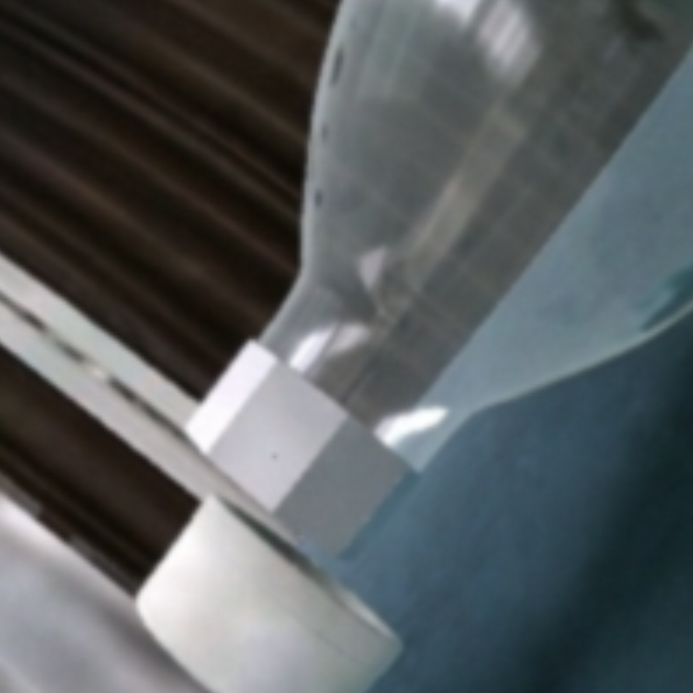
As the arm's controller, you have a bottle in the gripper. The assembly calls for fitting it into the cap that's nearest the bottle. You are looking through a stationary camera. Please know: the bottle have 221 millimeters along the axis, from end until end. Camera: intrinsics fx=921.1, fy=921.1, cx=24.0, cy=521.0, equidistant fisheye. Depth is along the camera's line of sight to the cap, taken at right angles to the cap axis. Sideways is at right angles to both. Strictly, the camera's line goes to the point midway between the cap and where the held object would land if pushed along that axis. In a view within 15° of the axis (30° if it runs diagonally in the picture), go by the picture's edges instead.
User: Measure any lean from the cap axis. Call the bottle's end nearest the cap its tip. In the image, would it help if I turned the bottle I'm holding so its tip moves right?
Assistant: Yes
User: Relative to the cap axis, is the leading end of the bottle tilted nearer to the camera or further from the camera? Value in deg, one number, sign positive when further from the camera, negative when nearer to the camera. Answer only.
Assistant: 4
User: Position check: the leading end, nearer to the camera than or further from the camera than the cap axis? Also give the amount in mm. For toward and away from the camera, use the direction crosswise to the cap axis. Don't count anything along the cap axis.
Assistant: Can't tell exactly from this view: somewhere between 25 mm nearer and 0 mm. A closer look or another angle would help.
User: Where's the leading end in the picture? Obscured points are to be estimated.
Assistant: [269, 496]
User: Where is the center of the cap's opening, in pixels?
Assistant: [310, 568]
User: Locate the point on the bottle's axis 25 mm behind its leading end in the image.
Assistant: [394, 335]
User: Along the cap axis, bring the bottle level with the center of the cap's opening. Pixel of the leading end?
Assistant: [248, 523]
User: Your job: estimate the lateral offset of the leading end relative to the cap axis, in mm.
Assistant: 11
